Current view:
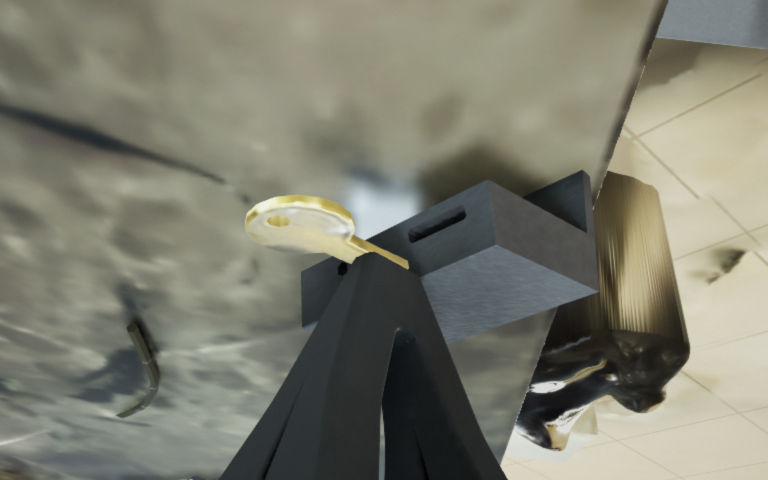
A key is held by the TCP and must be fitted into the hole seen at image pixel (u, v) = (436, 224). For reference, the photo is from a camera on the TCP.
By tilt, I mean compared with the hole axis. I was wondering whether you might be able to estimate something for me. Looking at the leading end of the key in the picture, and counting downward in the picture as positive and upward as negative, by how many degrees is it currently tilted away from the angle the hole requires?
+2.9°

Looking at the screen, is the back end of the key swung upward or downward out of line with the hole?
upward

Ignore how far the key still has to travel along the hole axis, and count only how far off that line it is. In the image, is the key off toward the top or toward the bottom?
Bottom
